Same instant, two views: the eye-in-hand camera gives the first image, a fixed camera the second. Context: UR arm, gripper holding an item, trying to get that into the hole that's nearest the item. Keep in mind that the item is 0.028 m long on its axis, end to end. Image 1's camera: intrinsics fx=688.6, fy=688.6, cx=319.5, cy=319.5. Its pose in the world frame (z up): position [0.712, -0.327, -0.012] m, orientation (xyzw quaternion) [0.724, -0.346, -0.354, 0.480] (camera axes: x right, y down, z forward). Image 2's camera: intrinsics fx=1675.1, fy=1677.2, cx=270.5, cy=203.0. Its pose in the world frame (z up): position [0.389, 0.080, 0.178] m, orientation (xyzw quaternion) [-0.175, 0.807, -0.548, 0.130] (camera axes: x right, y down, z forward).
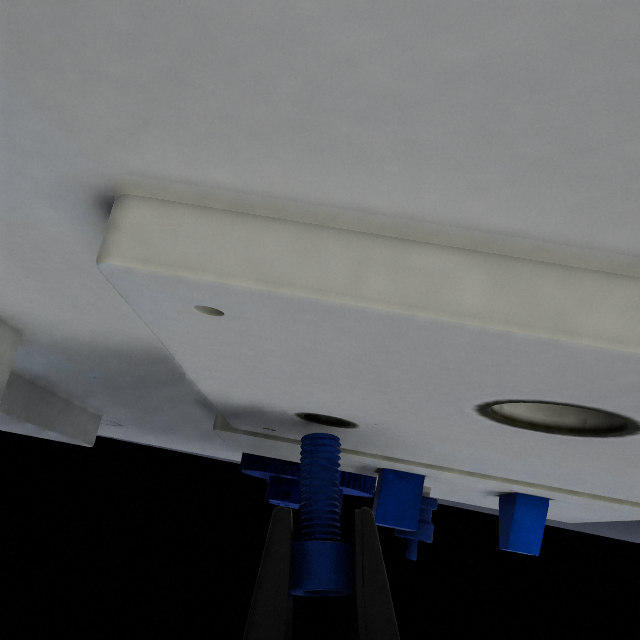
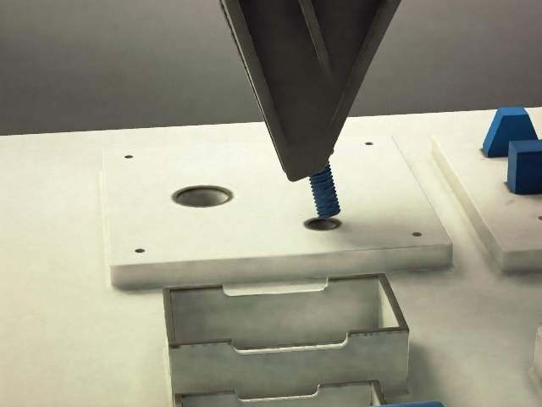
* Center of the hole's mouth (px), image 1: (326, 420)
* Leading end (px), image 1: (320, 438)
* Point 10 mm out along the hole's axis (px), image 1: (317, 472)
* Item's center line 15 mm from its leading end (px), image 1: (321, 517)
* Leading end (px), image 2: (329, 214)
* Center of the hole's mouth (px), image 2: (322, 223)
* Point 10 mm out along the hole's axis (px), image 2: (322, 195)
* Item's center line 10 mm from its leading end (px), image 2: (323, 185)
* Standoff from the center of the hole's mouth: 3 mm
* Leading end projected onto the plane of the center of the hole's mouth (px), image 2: (329, 224)
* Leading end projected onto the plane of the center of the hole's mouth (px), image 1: (323, 421)
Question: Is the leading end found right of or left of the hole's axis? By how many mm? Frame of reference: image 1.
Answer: 0 mm
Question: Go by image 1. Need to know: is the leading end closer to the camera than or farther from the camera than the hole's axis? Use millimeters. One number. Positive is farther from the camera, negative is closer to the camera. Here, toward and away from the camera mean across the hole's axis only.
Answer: 2
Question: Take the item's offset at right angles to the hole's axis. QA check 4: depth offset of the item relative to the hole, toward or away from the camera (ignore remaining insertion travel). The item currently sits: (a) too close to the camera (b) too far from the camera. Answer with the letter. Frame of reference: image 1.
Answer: b
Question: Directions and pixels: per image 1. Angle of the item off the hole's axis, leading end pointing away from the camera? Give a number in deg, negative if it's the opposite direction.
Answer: 11
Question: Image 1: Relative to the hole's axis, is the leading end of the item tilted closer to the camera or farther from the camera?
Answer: Farther
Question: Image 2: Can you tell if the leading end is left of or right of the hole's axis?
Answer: Right
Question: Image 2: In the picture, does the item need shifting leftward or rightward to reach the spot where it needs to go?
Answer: It needs shifting leftward.
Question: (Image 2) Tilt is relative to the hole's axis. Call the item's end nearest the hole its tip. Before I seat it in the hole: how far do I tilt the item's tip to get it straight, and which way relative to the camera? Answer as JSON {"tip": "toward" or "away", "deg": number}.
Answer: {"tip": "away", "deg": 9}
